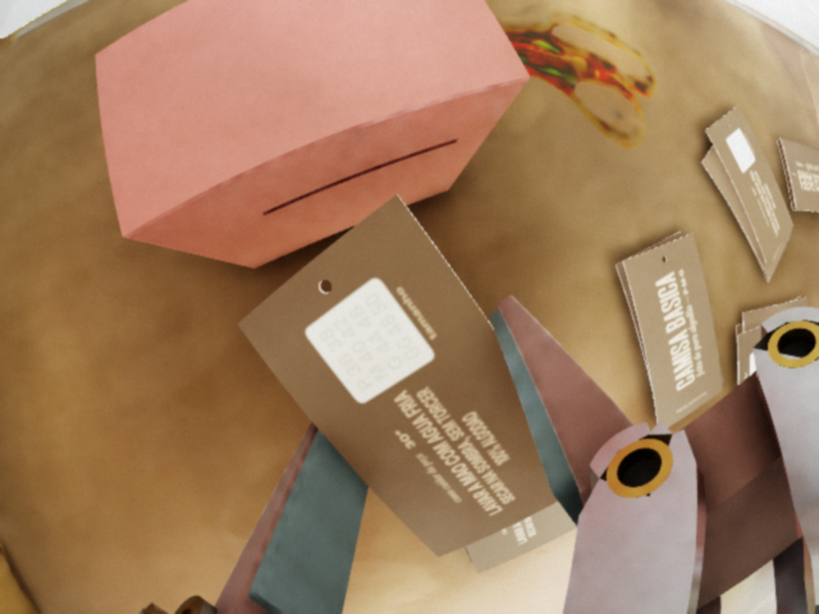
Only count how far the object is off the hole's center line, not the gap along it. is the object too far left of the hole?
yes
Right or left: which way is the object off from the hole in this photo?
It's off to the left.
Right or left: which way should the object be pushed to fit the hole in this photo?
It should be pushed to the right.
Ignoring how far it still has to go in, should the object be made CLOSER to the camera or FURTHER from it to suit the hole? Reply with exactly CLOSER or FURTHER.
FURTHER
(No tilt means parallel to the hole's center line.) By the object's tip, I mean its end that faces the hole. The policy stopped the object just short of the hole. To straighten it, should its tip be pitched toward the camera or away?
Its tip should be pitched away from the camera.
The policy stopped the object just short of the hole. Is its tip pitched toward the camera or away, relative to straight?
Its tip is pitched toward the camera.
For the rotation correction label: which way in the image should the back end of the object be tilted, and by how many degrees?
Left, 14°
